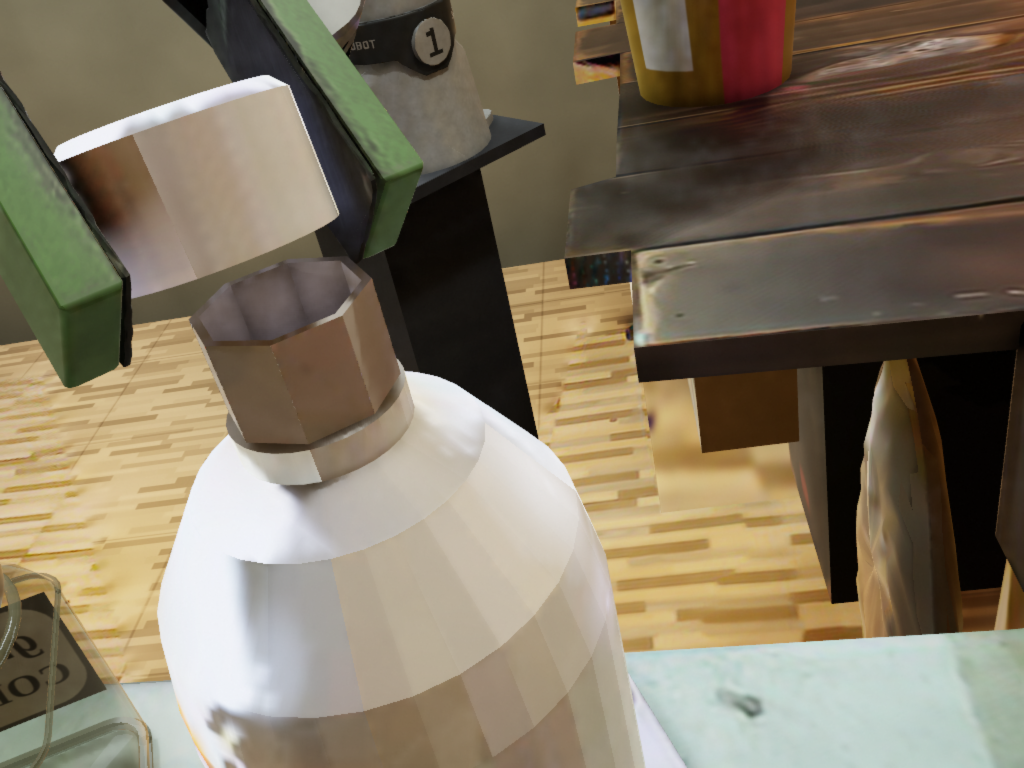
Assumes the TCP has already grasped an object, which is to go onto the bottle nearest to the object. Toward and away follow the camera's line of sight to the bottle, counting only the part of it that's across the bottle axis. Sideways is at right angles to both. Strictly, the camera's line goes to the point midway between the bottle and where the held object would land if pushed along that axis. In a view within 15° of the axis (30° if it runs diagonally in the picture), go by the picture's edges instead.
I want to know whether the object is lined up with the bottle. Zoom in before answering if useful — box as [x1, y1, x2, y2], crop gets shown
[40, 0, 520, 480]
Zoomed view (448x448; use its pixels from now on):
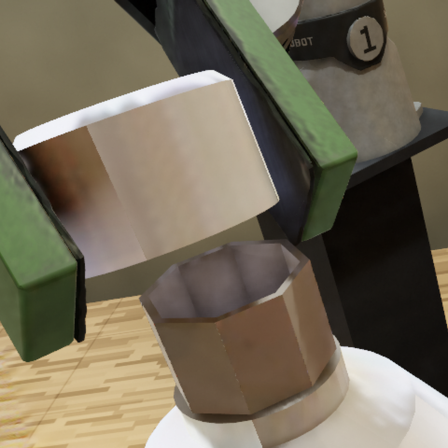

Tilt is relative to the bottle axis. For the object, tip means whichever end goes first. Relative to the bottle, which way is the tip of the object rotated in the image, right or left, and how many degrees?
Right, 2 degrees

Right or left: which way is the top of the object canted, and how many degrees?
Left, 2 degrees

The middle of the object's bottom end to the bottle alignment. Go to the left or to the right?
right

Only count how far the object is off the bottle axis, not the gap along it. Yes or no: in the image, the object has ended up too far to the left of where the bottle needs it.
Yes

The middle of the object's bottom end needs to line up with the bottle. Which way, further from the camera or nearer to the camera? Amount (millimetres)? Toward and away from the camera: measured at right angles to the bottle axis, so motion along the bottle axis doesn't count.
1.3 mm further

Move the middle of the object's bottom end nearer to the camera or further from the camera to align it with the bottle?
further

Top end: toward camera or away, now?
away
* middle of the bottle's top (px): (223, 279)
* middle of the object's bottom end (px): (175, 237)
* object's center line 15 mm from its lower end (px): (133, 140)
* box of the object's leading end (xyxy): [67, 198, 279, 281]
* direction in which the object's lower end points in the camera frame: [0.32, 0.90, 0.31]
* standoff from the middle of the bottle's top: 9.4 mm
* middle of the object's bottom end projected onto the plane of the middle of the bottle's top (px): (196, 291)
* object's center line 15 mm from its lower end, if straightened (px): (138, 142)
